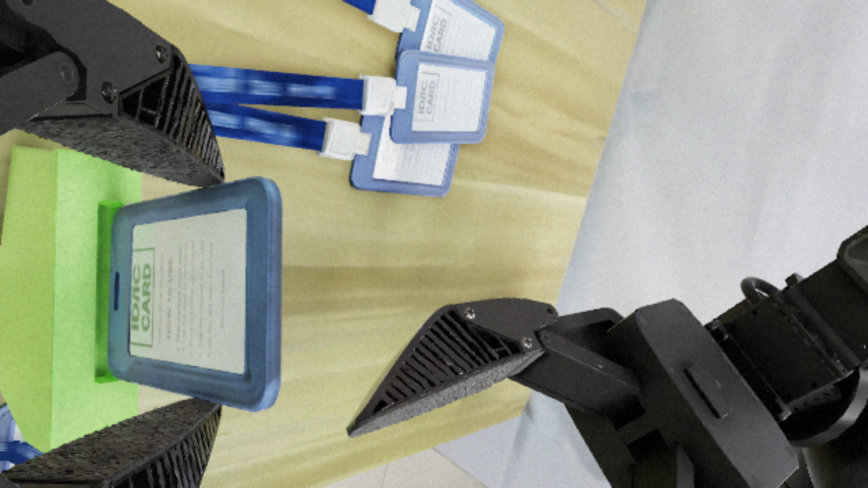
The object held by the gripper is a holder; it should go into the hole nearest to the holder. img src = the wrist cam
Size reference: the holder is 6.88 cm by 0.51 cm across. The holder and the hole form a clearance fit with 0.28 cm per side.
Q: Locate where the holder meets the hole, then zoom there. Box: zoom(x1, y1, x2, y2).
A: zoom(60, 130, 380, 450)
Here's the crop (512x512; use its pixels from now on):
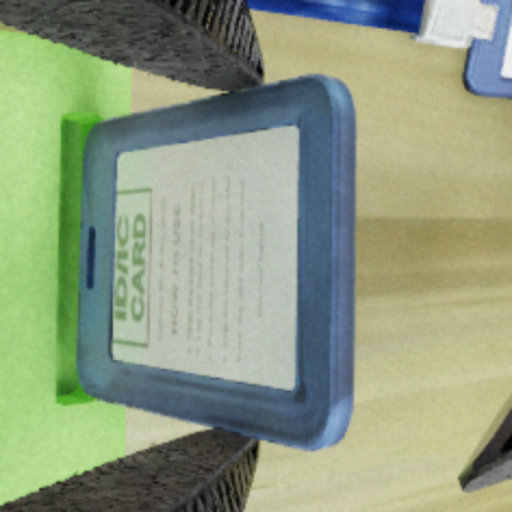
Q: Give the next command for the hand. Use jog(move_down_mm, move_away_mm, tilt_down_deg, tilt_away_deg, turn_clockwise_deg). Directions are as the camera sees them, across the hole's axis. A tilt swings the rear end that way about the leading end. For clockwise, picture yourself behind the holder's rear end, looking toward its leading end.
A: jog(-0.2, -0.7, 0, -2, -1)
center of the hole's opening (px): (81, 257)
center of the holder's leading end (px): (88, 257)
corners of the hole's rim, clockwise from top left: (61, 111), (105, 115), (100, 400), (55, 407)
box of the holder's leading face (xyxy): [74, 139, 102, 378]
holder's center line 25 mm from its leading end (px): (132, 258)
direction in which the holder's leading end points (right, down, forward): [-0.77, 0.05, 0.63]
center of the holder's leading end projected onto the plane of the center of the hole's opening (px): (84, 257)
